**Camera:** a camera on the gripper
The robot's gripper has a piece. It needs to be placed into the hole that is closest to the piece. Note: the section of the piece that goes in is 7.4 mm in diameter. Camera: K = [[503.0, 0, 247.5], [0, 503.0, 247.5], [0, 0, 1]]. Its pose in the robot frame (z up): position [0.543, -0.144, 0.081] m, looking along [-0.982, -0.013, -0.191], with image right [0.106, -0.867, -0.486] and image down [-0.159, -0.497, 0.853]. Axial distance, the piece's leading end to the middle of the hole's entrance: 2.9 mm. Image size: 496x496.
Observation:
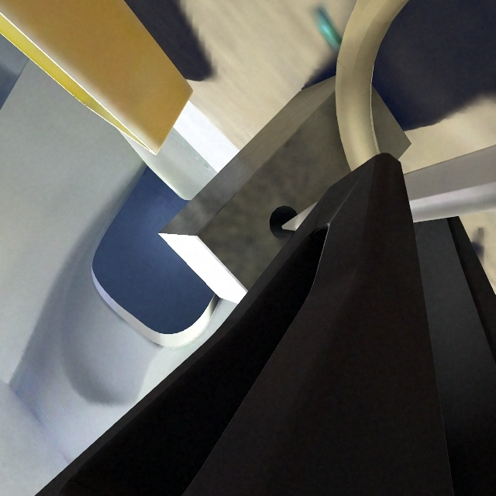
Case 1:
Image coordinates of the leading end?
[283, 226]

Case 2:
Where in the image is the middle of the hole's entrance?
[284, 223]

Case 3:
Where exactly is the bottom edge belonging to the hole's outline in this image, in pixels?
[284, 240]

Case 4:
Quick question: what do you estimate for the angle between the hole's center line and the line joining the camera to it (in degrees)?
30°

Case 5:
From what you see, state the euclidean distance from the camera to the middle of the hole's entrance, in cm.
12.5 cm

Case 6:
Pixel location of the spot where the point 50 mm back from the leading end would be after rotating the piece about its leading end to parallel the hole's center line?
[447, 230]

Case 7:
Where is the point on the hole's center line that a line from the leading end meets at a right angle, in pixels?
[290, 223]

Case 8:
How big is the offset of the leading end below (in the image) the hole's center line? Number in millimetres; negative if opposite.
+0.9

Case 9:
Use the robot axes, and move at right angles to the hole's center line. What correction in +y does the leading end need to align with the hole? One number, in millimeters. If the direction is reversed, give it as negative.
-1.1

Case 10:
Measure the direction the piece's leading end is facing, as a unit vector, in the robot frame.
[-0.96, 0.27, 0.05]

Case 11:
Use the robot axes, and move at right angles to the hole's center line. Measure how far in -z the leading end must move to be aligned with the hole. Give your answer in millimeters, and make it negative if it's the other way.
+1.8

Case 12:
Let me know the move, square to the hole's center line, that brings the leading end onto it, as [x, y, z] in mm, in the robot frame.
[-0.5, -1.1, -1.8]

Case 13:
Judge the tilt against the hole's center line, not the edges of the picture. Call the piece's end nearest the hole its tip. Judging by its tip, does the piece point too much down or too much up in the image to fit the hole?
down

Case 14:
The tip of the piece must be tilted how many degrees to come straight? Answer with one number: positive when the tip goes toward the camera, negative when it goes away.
+5°

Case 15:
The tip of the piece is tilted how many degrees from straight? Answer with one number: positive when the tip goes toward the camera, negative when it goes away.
-5°

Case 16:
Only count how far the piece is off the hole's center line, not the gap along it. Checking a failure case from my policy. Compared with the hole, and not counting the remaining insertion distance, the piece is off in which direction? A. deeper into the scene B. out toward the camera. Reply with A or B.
B

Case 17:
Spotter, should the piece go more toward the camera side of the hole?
No
